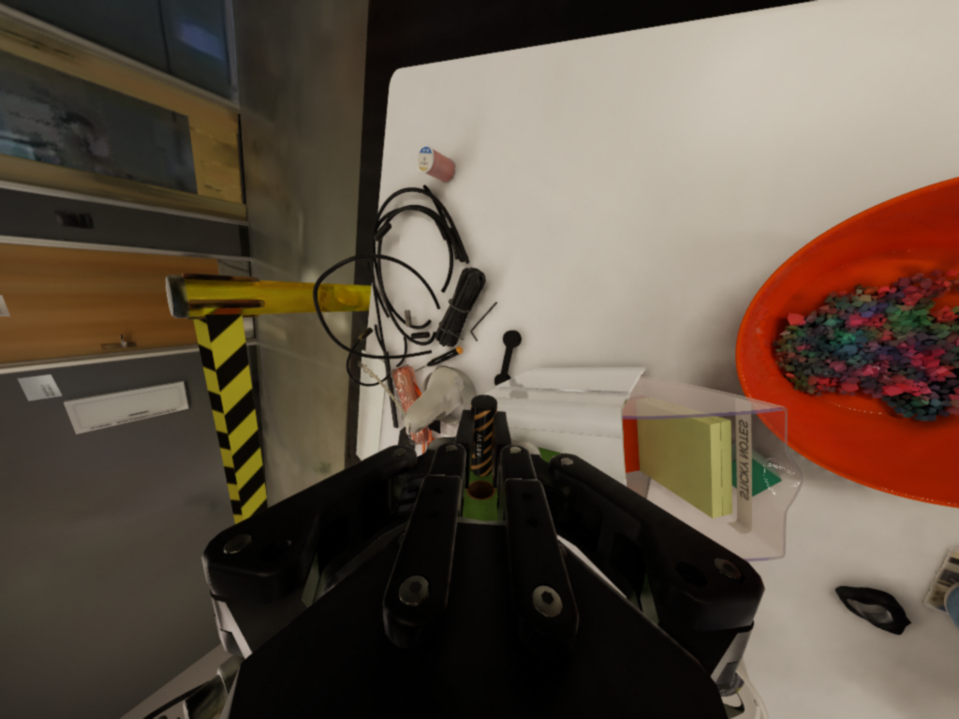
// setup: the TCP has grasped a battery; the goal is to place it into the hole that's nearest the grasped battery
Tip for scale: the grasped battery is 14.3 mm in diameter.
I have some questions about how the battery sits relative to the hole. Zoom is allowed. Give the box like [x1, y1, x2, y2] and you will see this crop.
[390, 370, 570, 550]
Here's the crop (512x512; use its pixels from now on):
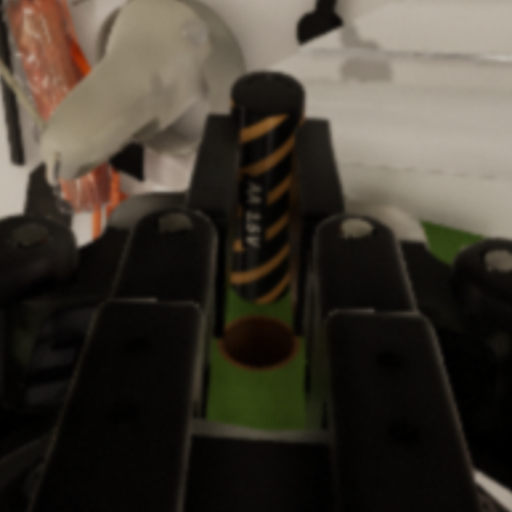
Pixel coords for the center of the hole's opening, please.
x=258, y=341
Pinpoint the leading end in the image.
x=261, y=283
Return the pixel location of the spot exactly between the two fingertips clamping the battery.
x=265, y=167
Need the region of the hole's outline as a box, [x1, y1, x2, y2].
[222, 317, 294, 367]
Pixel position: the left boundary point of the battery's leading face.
x=229, y=281
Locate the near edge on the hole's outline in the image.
x=257, y=367
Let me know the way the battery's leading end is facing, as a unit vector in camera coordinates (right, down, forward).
[-0.02, 0.90, 0.44]
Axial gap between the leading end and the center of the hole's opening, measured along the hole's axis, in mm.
11 mm
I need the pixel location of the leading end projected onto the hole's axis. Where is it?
x=259, y=295
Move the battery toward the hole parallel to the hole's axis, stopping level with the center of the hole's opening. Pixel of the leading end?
x=259, y=328
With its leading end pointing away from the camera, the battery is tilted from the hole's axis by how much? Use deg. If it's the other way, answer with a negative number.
+13
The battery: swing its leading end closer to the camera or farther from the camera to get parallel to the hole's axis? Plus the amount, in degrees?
Closer, 13 deg
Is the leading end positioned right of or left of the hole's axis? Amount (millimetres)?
0 mm
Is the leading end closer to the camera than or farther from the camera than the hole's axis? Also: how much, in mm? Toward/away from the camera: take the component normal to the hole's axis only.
Farther, 4 mm
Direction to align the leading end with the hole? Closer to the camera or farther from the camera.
Closer
